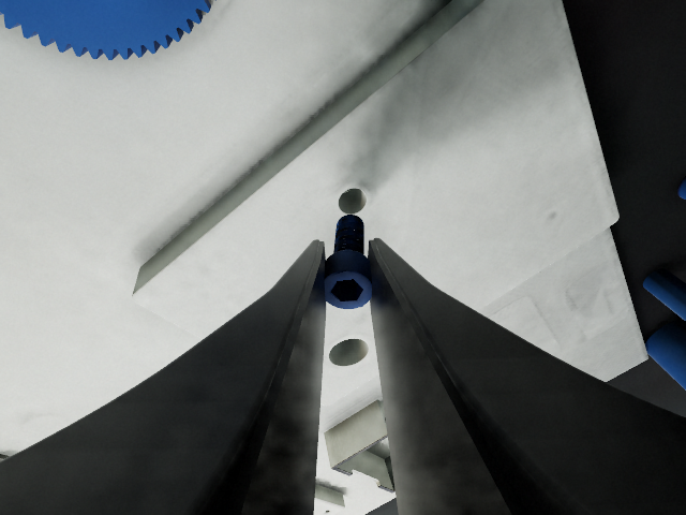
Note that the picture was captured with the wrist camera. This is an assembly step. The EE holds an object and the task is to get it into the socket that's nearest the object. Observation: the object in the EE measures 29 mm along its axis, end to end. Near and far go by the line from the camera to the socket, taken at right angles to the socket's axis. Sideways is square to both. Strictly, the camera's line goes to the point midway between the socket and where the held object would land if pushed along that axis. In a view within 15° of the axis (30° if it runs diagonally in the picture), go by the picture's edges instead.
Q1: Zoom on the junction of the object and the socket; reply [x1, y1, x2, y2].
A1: [310, 180, 450, 320]
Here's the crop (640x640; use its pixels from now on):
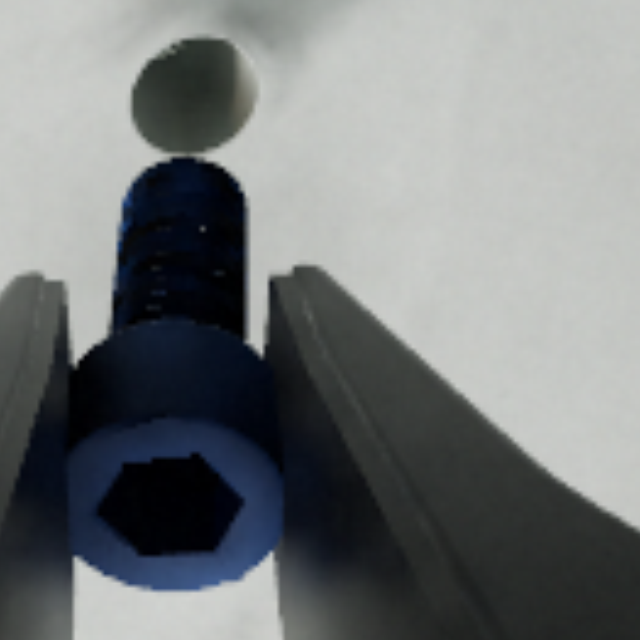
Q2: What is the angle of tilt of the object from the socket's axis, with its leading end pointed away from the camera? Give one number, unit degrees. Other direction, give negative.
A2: 6
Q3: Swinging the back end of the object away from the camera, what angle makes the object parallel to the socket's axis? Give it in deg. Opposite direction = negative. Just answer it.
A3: 6
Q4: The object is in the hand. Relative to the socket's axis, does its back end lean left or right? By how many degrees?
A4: 14° left
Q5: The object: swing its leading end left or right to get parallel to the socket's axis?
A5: left
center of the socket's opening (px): x=195, y=97
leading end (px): x=184, y=207
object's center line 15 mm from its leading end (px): x=177, y=349
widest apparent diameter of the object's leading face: 127 px
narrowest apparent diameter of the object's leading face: 107 px
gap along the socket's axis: 10.5 mm
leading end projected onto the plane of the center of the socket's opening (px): x=148, y=125
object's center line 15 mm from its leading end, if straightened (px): x=246, y=347
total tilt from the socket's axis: 15°
